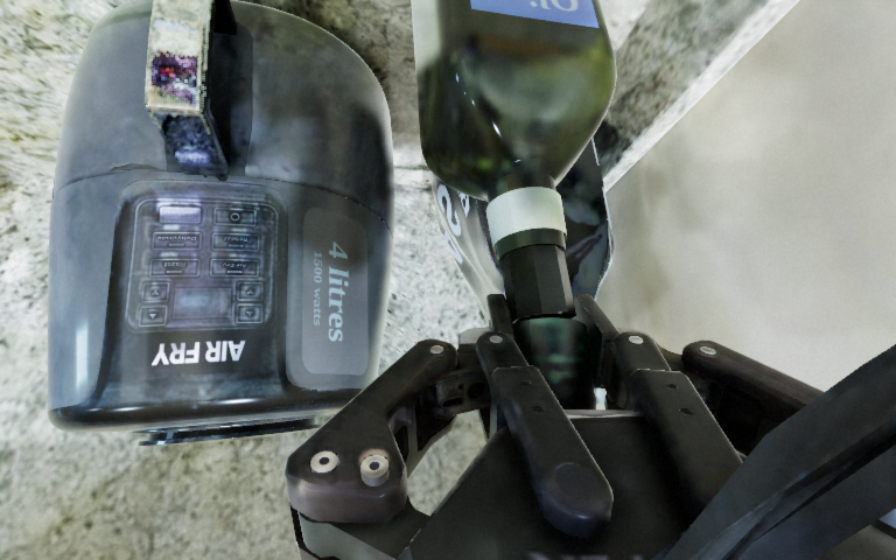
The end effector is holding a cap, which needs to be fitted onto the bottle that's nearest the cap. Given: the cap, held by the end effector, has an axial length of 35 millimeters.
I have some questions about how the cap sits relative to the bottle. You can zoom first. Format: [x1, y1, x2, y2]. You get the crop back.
[490, 300, 610, 420]
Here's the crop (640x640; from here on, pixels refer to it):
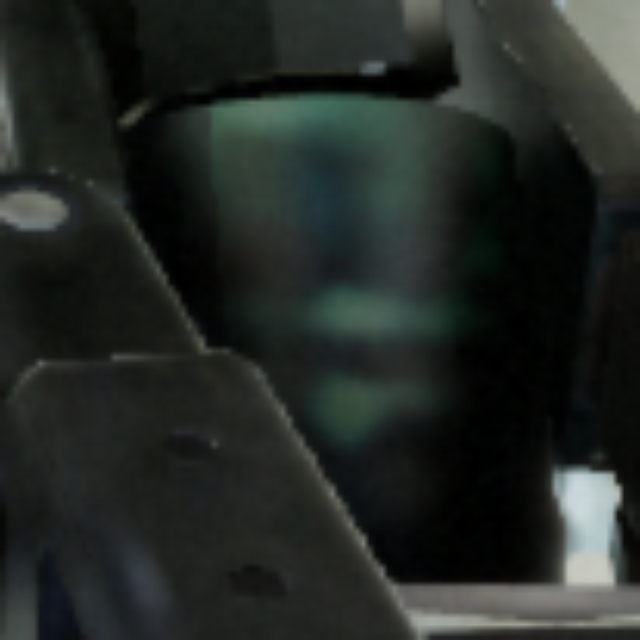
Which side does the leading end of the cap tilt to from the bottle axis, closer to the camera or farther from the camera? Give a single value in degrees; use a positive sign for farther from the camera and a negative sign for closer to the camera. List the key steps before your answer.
If it were straight, the cap would be seen about 80° from end-on
It's seen about 74° from end-on
Its rear end leans 80 - 74 = 6° closer to the camera, so its leading end points farther from the camera
=> 6
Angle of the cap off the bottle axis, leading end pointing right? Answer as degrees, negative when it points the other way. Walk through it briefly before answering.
Leading end at [291, 160]
20 mm back along its center line: [315, 444]
If it were straight, that would be at [338, 446]
The difference has a component of 22.3 px left
At about 14.94 px/mm, that's 22.3 / 14.94 = 1.5 mm
Its rear end leans asin(1.5 / 20) = 4° that way, so its leading end points right
=> 4
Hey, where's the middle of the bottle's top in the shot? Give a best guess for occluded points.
[278, 108]
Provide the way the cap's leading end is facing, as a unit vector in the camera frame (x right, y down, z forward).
[0.01, -0.92, 0.40]
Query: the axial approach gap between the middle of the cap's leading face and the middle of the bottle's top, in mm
4.0 mm
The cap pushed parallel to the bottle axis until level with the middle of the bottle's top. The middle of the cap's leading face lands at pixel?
[282, 106]
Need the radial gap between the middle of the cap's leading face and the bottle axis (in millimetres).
0.5 mm
